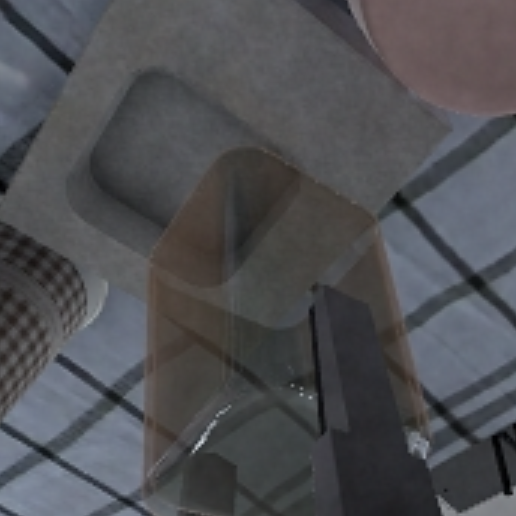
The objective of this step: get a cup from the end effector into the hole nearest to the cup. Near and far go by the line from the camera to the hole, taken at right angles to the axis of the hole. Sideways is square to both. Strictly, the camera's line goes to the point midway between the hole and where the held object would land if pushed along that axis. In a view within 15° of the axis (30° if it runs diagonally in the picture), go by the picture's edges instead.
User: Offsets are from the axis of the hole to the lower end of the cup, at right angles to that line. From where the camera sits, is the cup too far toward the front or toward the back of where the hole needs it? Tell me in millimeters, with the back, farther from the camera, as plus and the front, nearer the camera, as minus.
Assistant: +4.9 mm
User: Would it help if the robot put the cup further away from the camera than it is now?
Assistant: No
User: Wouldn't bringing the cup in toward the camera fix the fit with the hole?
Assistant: Yes
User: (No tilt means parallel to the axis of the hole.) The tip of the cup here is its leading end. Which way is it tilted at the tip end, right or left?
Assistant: left
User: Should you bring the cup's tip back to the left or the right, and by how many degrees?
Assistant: The right, 12°
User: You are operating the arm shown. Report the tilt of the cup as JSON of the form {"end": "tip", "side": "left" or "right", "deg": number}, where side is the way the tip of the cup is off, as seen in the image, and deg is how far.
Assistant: {"end": "tip", "side": "left", "deg": 12}
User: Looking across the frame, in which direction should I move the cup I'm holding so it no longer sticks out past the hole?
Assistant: To the left.
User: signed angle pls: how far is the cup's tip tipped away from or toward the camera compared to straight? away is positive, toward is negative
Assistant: -2°
